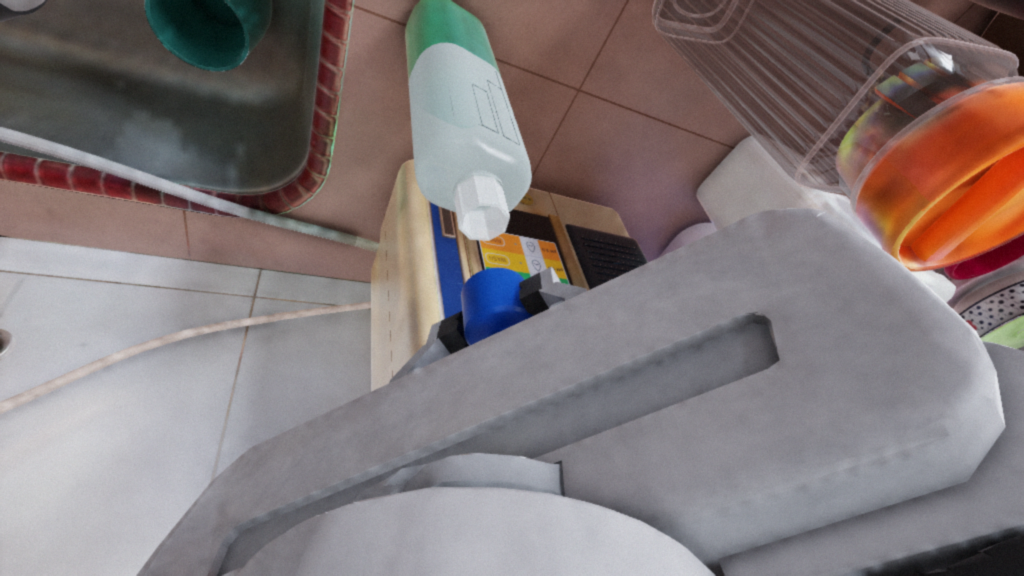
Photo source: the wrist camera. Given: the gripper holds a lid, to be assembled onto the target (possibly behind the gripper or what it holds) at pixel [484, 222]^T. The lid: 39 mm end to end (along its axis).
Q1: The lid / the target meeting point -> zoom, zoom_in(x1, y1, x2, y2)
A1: zoom_in(370, 190, 590, 410)
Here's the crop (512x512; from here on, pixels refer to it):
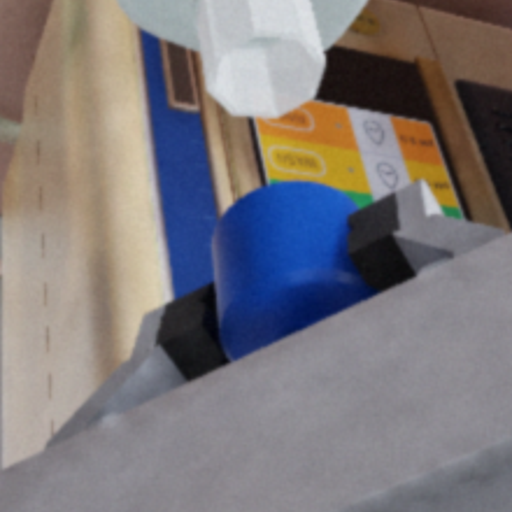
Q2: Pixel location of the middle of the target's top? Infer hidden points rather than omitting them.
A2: [266, 76]
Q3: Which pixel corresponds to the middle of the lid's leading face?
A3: [290, 238]
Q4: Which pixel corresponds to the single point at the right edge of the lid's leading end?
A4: [366, 224]
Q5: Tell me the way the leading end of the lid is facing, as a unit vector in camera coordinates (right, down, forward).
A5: [-0.14, -0.66, 0.74]
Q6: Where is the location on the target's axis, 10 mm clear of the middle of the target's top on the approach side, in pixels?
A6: [273, 112]
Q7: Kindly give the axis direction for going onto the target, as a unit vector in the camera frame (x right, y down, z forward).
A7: [-0.18, -0.77, 0.61]
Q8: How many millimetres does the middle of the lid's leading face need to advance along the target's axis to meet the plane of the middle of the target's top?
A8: 30.2 mm
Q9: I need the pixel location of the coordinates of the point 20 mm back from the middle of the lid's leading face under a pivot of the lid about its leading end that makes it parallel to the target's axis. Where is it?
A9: [307, 328]
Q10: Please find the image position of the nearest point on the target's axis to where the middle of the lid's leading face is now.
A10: [290, 193]
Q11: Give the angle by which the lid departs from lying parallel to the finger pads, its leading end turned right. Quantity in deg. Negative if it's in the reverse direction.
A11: -0.6
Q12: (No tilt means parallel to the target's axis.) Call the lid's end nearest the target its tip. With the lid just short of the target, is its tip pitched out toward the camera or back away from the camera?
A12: Back away from the camera
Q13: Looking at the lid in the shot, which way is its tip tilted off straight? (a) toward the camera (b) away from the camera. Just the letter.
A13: b
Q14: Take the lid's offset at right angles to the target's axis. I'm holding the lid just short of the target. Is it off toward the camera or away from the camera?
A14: It's off away from the camera.
